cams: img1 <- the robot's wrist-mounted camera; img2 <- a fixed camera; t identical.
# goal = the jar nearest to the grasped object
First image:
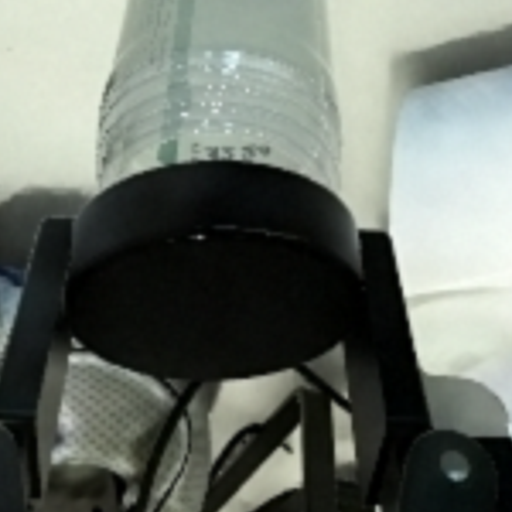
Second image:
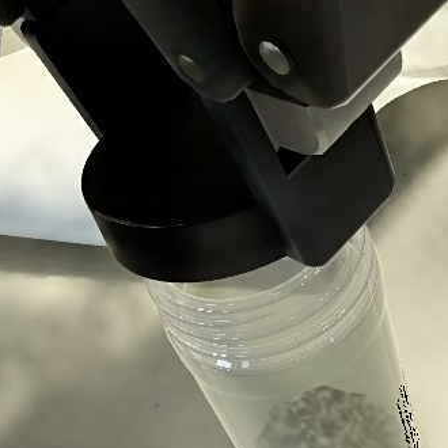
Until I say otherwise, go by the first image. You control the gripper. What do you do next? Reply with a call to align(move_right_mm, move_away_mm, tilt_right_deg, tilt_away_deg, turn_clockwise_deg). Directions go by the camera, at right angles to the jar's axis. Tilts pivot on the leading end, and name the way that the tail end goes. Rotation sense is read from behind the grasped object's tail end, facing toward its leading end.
align(-0.3, 0.1, -3, -4, 0)
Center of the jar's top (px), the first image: (215, 207)
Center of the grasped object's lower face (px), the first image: (215, 246)
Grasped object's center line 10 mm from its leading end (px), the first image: (215, 299)
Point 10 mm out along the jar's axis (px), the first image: (212, 253)
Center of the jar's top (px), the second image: (244, 226)
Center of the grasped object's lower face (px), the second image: (229, 193)
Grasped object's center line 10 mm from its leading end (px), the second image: (213, 148)
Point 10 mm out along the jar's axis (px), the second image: (228, 187)
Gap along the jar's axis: 8.5 mm
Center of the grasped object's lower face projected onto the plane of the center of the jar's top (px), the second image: (242, 226)
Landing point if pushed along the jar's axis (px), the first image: (217, 206)
